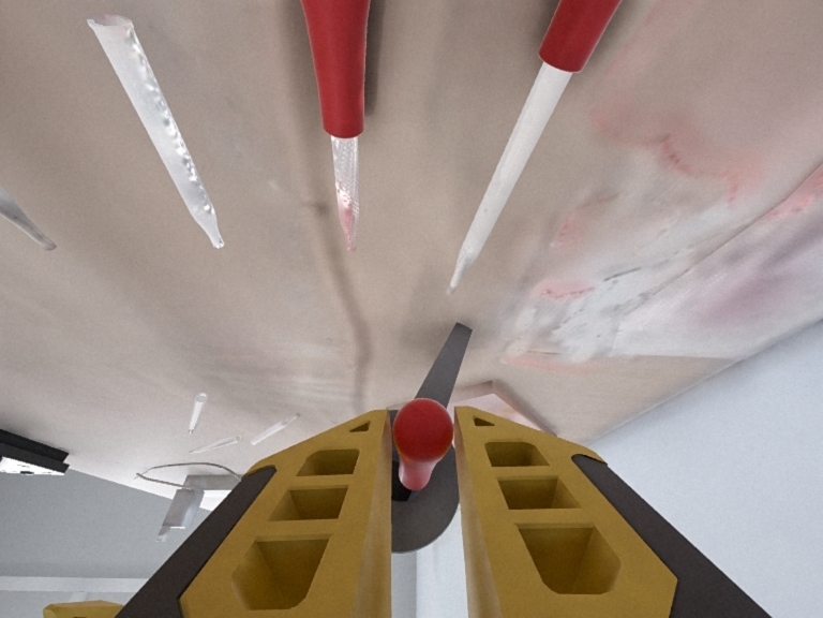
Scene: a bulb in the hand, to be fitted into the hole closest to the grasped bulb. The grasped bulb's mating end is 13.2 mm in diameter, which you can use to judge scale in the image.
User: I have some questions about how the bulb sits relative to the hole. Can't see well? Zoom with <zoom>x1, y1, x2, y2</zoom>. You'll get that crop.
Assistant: <zoom>310, 360, 480, 530</zoom>
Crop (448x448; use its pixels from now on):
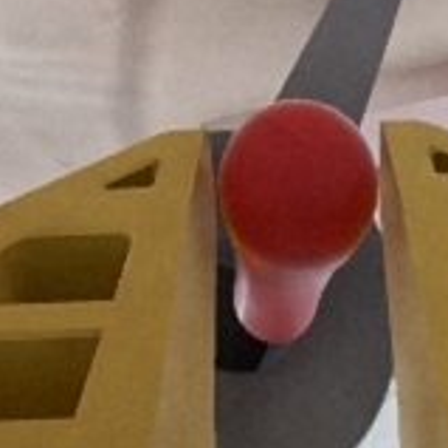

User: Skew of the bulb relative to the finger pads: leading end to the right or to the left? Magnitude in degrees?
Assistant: 6 deg left

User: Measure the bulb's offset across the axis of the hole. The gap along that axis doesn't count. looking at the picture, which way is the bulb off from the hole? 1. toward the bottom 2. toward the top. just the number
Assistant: 1

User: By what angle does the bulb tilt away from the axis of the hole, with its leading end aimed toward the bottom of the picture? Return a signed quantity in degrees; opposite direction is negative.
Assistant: +7

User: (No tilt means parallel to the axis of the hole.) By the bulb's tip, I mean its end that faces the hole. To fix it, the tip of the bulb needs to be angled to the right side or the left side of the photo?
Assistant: It needs to be angled to the left side.

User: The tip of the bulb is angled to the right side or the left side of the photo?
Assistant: It is angled to the right side.
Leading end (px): [275, 298]
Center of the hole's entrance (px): [239, 295]
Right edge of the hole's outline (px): [304, 297]
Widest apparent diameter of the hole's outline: 149 px
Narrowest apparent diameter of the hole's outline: 131 px
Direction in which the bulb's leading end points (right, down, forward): [-0.06, 0.71, 0.70]
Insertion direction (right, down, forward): [-0.19, 0.61, 0.77]

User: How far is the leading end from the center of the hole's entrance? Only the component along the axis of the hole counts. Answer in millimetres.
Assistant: Unclear when looking along the axis: about 0 to 7 mm. A look from the side would help.
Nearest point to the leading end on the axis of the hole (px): [245, 286]
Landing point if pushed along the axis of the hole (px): [267, 306]
